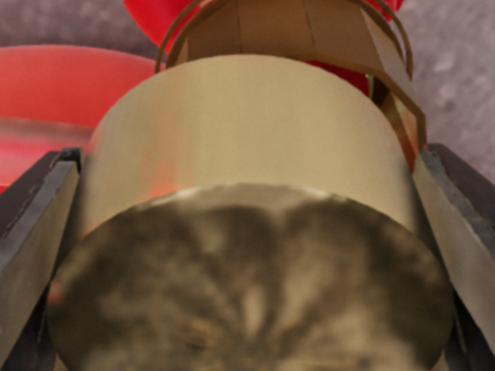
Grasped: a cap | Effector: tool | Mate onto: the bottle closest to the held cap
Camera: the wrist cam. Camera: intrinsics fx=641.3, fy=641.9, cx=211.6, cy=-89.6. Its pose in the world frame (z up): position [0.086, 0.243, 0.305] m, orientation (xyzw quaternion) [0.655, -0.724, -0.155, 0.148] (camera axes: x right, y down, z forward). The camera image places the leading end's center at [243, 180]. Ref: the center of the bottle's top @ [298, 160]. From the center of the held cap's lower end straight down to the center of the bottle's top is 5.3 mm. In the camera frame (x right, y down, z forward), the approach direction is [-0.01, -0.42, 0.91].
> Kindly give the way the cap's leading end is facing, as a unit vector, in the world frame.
[0.00, -0.02, -1.00]

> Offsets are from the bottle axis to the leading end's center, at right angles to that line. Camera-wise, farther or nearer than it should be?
Nearer

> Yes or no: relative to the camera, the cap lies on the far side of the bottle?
No

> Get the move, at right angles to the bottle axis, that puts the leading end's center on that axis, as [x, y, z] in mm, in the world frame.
[-2.4, -8.9, 0.0]

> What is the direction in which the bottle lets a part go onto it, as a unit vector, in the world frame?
[0.00, 0.00, -1.00]

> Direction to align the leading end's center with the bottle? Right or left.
Right

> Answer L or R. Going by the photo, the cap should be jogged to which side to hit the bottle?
R

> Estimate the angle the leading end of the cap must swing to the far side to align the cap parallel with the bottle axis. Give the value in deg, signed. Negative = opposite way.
0

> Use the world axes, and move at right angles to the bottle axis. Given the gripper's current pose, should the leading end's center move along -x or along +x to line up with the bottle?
-x

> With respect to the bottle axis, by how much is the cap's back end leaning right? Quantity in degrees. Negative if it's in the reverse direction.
-1

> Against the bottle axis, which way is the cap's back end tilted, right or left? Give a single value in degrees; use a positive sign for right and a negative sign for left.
-1

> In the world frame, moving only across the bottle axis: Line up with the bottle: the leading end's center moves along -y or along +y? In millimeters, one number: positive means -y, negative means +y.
8.9
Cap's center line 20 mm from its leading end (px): [248, 313]
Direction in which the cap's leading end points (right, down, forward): [0.01, -0.42, 0.91]
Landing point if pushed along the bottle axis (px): [241, 154]
